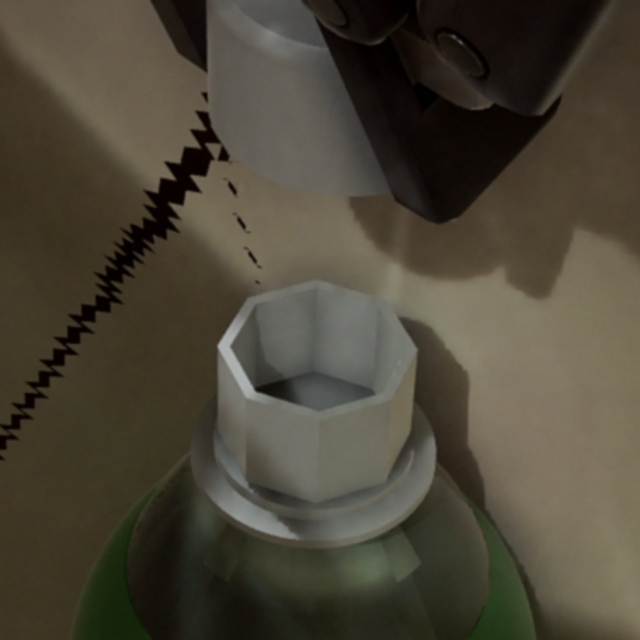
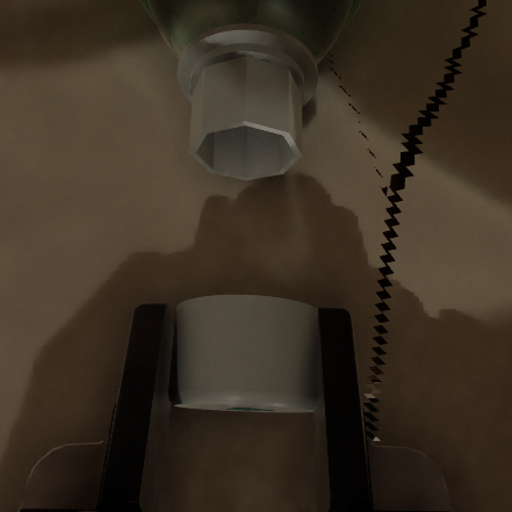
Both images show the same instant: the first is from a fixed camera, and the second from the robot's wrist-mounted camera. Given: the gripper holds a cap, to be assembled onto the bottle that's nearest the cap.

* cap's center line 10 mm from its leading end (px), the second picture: x=246, y=362
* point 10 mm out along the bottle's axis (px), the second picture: x=244, y=196
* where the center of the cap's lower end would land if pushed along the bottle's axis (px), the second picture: x=253, y=163
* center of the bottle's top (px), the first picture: x=318, y=347
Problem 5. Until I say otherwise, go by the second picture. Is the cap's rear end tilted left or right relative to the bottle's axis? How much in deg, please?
1° left
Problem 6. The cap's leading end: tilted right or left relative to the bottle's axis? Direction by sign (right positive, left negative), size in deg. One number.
1
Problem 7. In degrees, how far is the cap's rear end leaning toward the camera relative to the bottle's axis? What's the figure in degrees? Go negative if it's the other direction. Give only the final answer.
1
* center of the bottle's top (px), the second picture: x=245, y=154
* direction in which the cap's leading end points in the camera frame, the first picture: [-0.10, 0.65, 0.75]
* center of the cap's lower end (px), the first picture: x=341, y=106
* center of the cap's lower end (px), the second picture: x=249, y=314
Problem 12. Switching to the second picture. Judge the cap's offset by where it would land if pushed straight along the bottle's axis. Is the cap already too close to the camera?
No
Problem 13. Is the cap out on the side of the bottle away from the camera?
Yes
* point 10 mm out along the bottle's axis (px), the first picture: x=321, y=289
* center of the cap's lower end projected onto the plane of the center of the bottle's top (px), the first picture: x=330, y=324
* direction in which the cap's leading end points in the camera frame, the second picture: [0.04, -0.95, 0.30]
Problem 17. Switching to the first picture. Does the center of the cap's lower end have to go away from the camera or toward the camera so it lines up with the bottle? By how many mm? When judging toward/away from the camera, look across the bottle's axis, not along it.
4.1 mm toward
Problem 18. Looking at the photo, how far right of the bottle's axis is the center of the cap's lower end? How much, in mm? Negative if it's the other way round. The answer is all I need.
1.3
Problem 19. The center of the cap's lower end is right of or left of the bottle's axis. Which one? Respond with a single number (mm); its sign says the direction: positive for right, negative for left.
1.3
